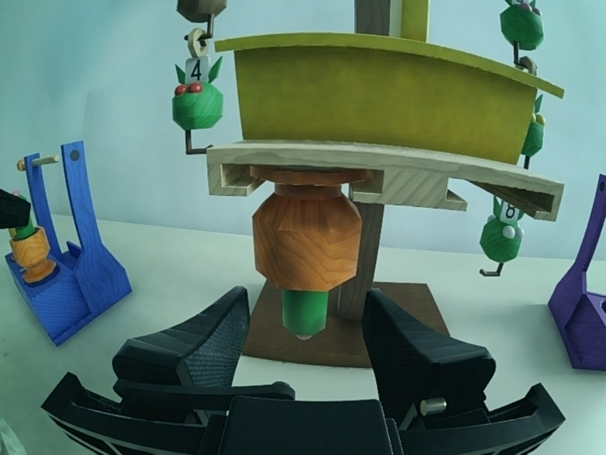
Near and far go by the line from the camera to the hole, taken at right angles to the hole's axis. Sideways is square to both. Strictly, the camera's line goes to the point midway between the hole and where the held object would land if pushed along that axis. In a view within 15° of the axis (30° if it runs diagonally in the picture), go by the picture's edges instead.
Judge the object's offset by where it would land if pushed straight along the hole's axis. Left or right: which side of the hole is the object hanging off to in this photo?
left
